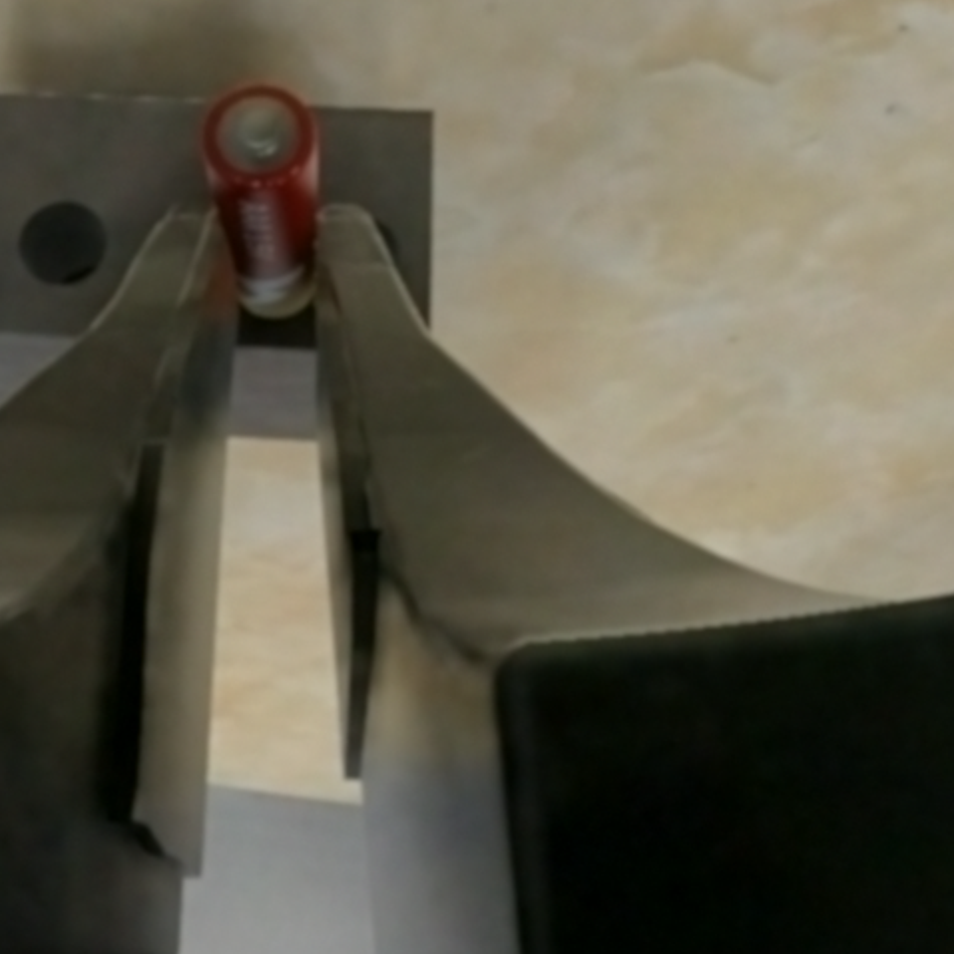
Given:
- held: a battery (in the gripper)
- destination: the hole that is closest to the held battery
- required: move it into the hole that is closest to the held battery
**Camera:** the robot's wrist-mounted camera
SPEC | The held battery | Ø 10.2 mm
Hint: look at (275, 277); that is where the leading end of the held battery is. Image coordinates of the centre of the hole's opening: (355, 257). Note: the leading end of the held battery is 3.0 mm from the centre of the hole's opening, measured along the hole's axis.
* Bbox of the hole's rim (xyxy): [308, 215, 401, 301]
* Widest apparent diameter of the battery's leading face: 86 px
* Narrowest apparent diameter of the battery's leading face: 81 px
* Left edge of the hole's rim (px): (308, 259)
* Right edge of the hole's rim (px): (401, 255)
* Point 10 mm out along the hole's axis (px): (356, 225)
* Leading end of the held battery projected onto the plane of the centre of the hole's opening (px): (276, 286)
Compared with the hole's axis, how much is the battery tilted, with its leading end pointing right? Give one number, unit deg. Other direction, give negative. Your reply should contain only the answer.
0
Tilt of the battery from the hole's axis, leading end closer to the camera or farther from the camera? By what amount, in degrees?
4° farther
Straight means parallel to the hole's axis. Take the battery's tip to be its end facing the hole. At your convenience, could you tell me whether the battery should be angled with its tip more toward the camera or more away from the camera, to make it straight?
Toward
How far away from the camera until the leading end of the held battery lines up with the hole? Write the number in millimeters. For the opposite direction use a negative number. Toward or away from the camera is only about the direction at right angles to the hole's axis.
3
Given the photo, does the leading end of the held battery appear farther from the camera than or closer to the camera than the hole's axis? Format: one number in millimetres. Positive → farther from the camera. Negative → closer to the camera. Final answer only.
-3
